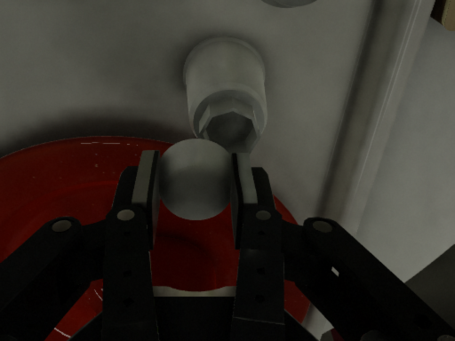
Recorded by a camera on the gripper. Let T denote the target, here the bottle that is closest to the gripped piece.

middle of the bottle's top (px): (230, 135)
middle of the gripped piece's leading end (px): (196, 172)
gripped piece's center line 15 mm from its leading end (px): (196, 193)
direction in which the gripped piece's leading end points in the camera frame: [-0.05, -0.54, 0.84]
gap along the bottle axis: 14.2 mm
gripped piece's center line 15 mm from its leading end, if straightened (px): (196, 194)
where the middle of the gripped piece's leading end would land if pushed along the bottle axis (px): (196, 154)
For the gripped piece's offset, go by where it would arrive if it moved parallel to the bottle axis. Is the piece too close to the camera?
No.
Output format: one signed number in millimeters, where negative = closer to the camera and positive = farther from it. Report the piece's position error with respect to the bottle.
8.8
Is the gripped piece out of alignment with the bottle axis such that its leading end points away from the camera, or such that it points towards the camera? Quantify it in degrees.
away, 1°
